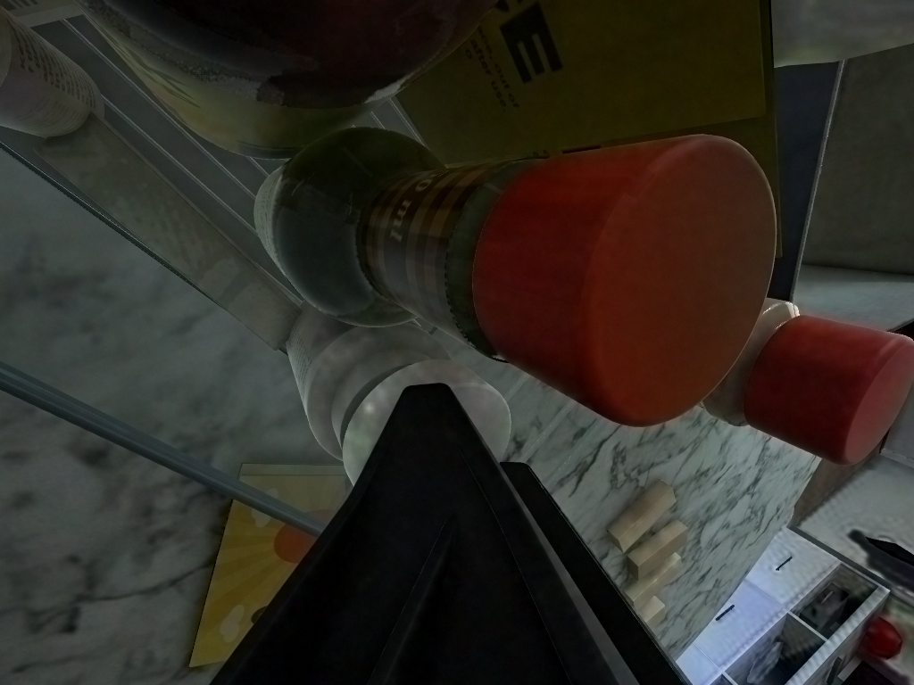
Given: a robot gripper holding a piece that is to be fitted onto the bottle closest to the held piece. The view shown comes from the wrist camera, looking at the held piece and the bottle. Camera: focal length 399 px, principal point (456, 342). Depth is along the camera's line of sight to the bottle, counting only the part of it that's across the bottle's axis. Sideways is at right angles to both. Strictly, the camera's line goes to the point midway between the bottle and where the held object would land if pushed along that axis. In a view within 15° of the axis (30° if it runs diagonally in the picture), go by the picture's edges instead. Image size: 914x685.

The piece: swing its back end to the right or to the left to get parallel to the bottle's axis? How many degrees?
1° left
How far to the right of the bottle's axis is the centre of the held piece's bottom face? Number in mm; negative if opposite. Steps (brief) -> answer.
Leading end at (419, 429), bottle at (407, 425)
Gap along the axis ≈ 5.0 mm
Pushed straight on, it lands at (413, 421)
Its miss has a component of 6.7 px to the right
Scale that way ≈ 3.33 px/mm
Offset = 6.7 / 3.33 = 2.0 mm
=> 2.0
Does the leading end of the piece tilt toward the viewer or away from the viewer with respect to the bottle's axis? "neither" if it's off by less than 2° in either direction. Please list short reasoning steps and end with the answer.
If it were straight, the piece would be seen about 37° from end-on
It's seen about 46° from end-on
Its back end leans 46 - 37 = 9° away from the viewer, so its leading end points toward the viewer
=> toward
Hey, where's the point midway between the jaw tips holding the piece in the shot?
(473, 428)
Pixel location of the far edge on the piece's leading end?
(447, 469)
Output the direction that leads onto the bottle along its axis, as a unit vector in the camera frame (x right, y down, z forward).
[-0.45, -0.30, 0.84]
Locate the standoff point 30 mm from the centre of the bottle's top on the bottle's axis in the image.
(450, 484)
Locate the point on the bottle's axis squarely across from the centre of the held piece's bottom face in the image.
(413, 433)
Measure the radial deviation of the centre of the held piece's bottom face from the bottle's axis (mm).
2.0
